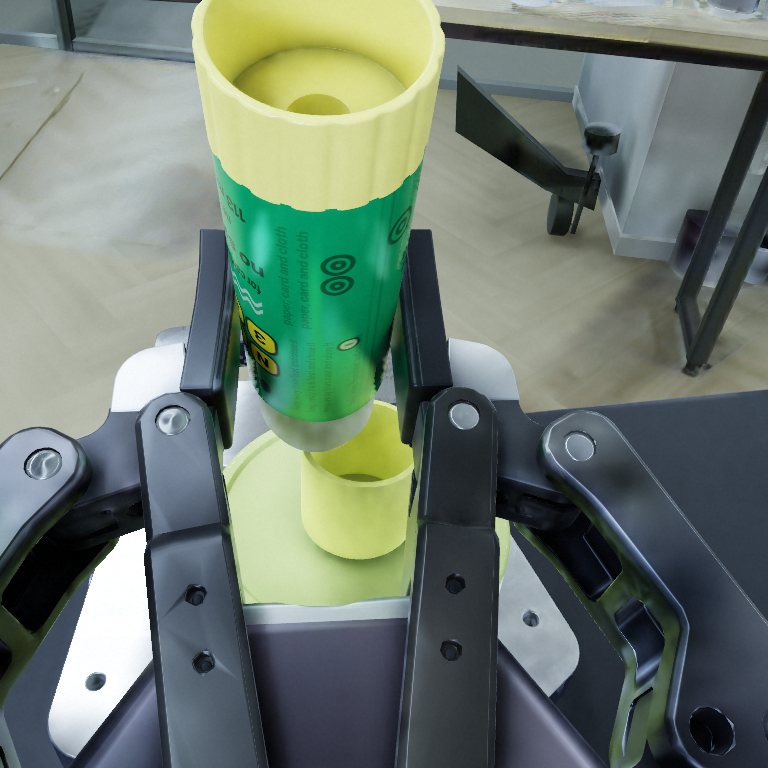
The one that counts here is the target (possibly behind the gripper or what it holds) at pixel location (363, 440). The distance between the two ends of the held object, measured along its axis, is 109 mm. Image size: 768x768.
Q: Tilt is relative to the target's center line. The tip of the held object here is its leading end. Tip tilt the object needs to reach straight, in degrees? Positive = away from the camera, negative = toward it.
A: -23°

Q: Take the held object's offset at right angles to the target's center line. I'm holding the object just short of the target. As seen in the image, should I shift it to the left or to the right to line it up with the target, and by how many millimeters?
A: To the right, 12 mm

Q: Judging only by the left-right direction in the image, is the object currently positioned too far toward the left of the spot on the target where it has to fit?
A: Yes

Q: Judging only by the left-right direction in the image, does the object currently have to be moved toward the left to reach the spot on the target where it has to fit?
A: No

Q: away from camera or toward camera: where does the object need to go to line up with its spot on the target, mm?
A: toward camera, 3 mm

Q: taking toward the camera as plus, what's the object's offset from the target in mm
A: -3 mm
